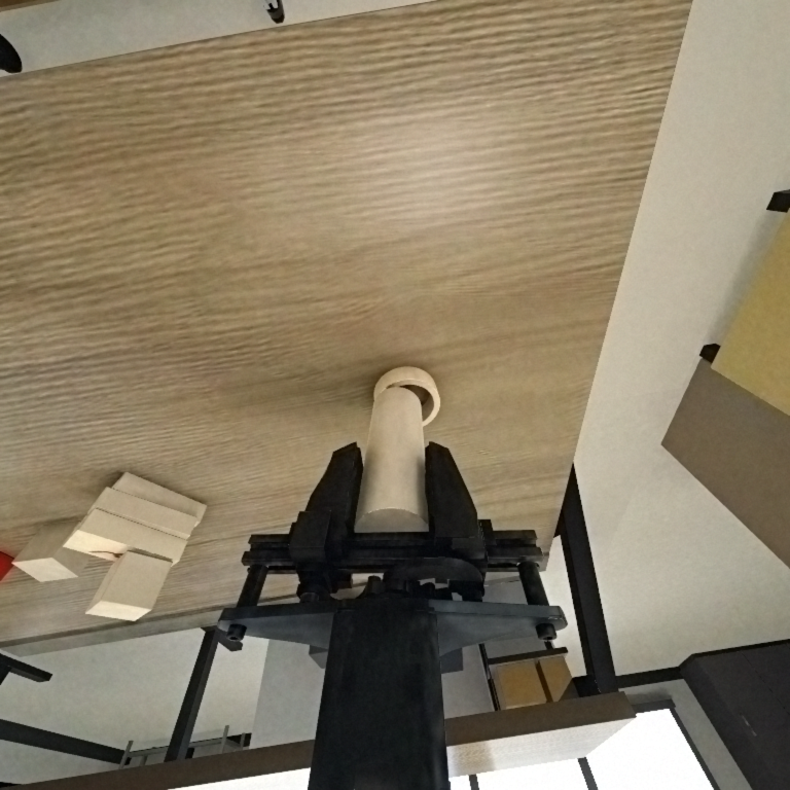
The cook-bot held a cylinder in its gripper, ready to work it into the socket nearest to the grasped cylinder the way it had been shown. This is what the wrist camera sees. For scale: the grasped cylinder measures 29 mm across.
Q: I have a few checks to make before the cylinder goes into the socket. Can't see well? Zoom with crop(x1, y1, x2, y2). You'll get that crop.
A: crop(250, 300, 550, 600)
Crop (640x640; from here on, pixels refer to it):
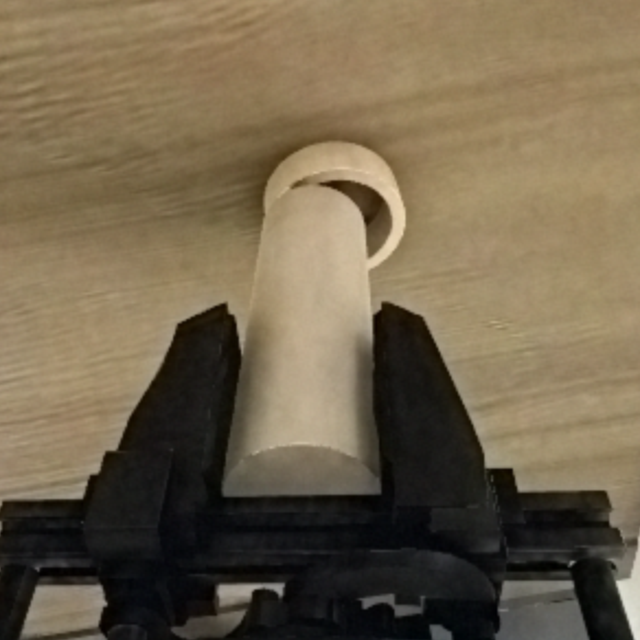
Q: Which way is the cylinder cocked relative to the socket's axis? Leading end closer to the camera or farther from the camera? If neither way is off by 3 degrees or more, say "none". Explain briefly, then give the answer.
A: If it were straight, the cylinder would be seen about 39° from end-on
It's seen about 32° from end-on
Its rear end leans 39 - 32 = 7° closer to the camera, so its leading end points farther from the camera
Answer: farther
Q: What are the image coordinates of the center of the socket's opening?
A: (336, 227)
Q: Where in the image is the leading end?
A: (313, 230)
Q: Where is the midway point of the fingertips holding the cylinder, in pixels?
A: (306, 340)
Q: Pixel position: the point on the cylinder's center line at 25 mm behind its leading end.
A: (311, 281)
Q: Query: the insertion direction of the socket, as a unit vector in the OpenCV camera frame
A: [-0.09, -0.59, 0.81]
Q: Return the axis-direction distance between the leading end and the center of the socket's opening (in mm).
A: 3.0
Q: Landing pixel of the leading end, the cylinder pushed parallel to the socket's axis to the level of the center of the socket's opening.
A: (312, 223)
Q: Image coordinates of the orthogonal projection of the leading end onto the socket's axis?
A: (337, 233)
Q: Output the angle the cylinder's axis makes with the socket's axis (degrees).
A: 9
